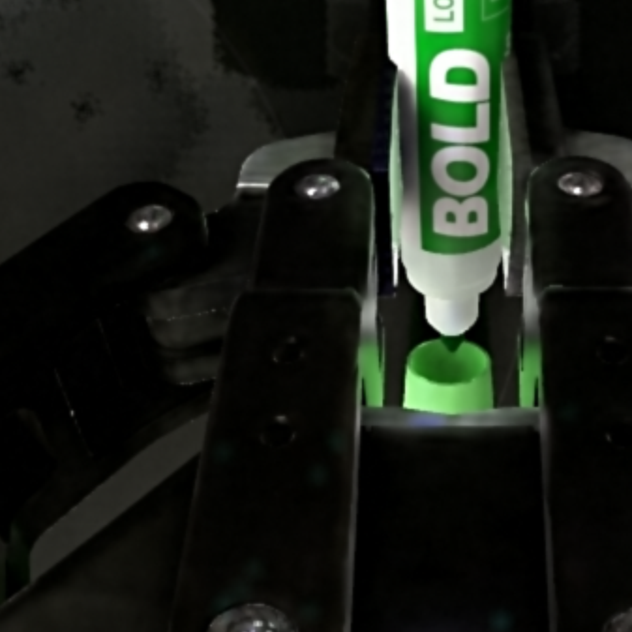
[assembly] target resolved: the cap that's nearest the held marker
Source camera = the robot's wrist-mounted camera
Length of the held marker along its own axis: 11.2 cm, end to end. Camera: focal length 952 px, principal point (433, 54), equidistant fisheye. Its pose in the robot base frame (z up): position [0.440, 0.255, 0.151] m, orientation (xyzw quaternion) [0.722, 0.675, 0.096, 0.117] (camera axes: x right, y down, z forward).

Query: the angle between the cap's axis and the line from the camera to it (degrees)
54.1
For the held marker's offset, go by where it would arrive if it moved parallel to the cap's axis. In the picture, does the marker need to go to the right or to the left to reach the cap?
It needs to go to the left.
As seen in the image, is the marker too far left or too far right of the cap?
Too far right
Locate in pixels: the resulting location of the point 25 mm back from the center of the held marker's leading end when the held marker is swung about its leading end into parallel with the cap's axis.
(452, 230)
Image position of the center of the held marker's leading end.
(452, 349)
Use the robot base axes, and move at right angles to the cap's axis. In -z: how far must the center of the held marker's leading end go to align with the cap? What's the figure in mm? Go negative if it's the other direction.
-2.6
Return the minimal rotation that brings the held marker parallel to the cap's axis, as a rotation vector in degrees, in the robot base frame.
[-1, -10, 0]
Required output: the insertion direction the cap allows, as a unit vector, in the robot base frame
[1.00, -0.06, 0.00]
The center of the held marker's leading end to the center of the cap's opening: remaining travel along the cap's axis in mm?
0.8 mm
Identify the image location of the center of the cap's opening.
(448, 361)
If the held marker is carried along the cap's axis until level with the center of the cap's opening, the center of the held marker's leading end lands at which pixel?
(452, 353)
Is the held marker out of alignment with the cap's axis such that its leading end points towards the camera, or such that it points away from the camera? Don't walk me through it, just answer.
away
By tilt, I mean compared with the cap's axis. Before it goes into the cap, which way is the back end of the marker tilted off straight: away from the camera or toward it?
The back end is tilted 9.9° toward the camera.
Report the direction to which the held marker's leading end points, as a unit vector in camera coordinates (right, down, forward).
[0.02, 0.89, 0.46]
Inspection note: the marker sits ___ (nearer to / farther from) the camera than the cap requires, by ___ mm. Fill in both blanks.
Farther from, 2.6 mm
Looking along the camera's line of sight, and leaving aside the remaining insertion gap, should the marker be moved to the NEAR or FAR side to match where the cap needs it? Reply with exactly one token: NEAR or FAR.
NEAR
